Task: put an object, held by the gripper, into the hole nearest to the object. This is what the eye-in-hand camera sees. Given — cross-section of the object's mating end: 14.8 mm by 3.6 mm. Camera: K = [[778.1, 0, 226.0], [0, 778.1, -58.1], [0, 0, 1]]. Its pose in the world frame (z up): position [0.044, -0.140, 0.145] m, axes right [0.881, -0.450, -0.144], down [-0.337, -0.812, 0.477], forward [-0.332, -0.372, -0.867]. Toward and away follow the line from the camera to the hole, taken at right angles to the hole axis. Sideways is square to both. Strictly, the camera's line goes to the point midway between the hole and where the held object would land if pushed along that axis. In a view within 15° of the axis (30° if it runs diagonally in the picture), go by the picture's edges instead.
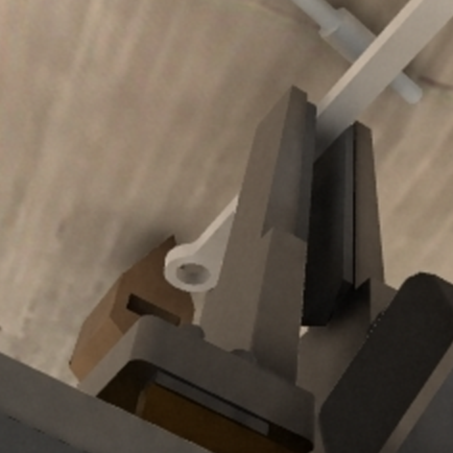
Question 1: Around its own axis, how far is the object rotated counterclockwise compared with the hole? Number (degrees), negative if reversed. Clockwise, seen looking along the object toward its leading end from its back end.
+6

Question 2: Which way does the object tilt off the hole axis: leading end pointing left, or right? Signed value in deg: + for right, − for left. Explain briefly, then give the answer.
Leading end at (180, 282)
50 mm back along its center line: (279, 172)
If it were straight, that would be at (278, 170)
The difference has a component of 2.4 px right
At about 4.44 px/mm, that's 2.4 / 4.44 = 0.5 mm
Its back end leans asin(0.5 / 50) = 1° that way, so its leading end points left
Final answer: -1

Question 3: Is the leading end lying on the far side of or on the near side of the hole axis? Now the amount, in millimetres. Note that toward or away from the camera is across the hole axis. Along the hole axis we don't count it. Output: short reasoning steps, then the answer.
Leading end at (180, 282), hole at (153, 313)
Gap along the axis ≈ 19.6 mm
Pushed straight in, it lands at (147, 319)
Its miss has a component of 8.9 px to the near side
Scale that way ≈ 3.09 px/mm
Offset = 8.9 / 3.09 = 2.9 mm
Final answer: Near side, 2.9 mm

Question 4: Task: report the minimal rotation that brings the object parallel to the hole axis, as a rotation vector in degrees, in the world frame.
[0, 0, 0]

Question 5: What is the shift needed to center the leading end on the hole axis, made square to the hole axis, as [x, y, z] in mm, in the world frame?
[0.7, -1.0, -2.6]

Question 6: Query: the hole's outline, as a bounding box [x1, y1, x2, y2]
[125, 292, 181, 333]

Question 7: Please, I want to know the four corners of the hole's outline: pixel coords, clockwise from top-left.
(130, 292), (181, 317), (177, 333), (125, 308)

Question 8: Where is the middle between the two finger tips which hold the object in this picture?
(313, 130)

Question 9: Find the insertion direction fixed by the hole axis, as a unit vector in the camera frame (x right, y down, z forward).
[-0.48, 0.73, 0.48]

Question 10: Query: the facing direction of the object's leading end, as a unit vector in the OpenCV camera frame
[-0.49, 0.72, 0.49]

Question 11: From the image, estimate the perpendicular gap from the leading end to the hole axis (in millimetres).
2.9 mm
